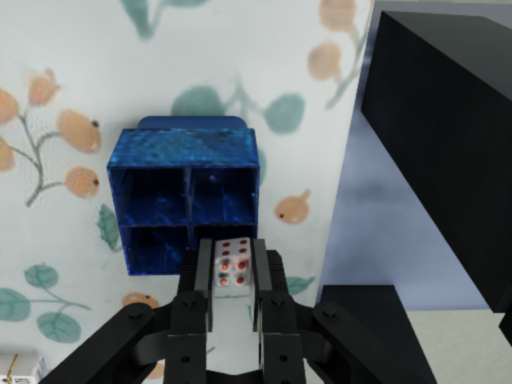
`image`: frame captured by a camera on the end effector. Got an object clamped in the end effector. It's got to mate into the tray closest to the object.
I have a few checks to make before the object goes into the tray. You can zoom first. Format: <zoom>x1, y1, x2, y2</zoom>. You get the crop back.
<zoom>170, 170, 320, 320</zoom>
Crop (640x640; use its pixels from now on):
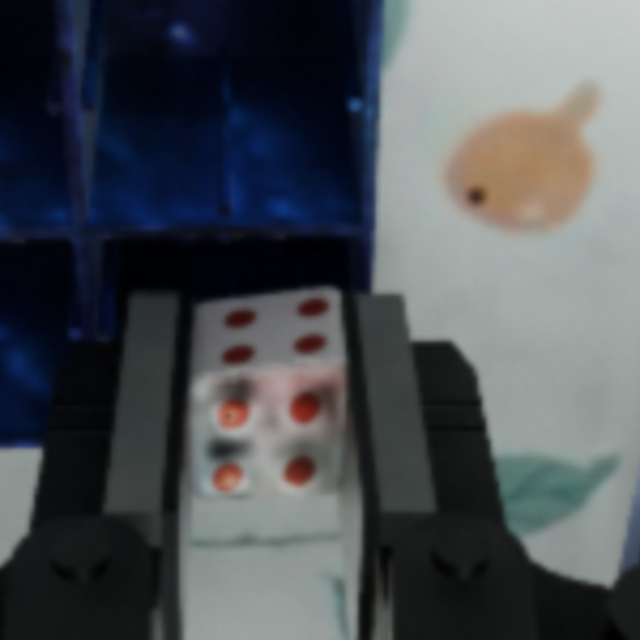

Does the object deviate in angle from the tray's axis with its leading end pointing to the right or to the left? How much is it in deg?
0°

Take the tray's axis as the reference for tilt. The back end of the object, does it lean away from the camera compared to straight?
No

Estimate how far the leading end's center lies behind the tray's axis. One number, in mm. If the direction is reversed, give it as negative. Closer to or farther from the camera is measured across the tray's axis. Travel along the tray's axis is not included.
-1.0

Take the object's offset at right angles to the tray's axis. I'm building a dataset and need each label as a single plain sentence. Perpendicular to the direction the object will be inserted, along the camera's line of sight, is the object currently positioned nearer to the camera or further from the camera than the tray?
It is positioned nearer to the camera.

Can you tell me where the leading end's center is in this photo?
x=267, y=349

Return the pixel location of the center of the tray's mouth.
x=226, y=341

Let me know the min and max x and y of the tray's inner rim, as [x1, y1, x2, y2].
[87, 235, 362, 440]

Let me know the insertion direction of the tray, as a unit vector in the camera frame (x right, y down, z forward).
[-0.06, -0.55, 0.83]

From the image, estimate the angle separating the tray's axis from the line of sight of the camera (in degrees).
41°

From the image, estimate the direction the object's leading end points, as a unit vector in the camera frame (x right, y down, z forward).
[-0.06, -0.42, 0.91]

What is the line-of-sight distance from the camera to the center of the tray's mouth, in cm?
20.9 cm

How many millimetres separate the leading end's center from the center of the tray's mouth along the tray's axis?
2.6 mm

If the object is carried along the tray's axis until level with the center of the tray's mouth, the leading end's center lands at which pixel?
x=266, y=333

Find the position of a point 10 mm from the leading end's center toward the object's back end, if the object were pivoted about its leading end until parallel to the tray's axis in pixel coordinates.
x=269, y=412
